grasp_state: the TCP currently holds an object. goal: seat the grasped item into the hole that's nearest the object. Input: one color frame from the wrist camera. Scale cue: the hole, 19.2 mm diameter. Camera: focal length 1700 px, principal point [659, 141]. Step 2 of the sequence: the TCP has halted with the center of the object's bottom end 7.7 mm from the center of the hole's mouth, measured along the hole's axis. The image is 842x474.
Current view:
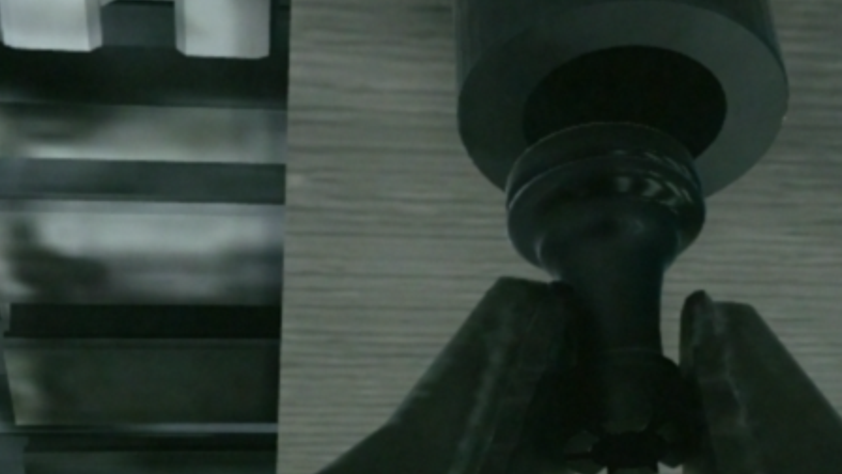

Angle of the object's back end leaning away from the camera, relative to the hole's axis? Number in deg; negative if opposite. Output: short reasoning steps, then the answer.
If it were straight, the object would be seen about 51° from end-on
It's seen about 54° from end-on
Its back end leans 54 - 51 = 3° further from the camera, so its leading end points nearer to the camera
Final answer: 3

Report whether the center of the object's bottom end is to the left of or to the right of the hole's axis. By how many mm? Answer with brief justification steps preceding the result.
Leading end at [601, 178], hole at [624, 117]
Gap along the axis ≈ 7.7 mm
Pushed straight in, it lands at [594, 114]
Its miss has a component of 29.6 px to the left
Scale that way ≈ 10.72 px/mm
Offset = 29.6 / 10.72 = 2.8 mm
Final answer: 2.8 mm left

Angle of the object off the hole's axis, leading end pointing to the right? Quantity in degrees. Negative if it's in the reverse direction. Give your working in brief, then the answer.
Leading end at [601, 178]
20 mm back along its center line: [621, 372]
If it were straight, that would be at [622, 364]
The difference has a component of 2.1 px to the left
At about 12.08 px/mm, that's 2.1 / 12.08 = 0.2 mm
Its back end leans asin(0.2 / 20) = 1° that way, so its leading end points to the right
Final answer: 1

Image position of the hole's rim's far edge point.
[632, 182]

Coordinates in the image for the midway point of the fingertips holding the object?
[629, 277]

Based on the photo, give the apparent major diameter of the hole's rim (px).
206

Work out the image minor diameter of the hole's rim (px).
136

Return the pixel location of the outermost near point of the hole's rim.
[617, 46]

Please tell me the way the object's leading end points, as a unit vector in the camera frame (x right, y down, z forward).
[-0.10, -0.80, 0.60]

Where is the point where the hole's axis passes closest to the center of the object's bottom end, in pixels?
[632, 180]

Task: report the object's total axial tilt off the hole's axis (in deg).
4
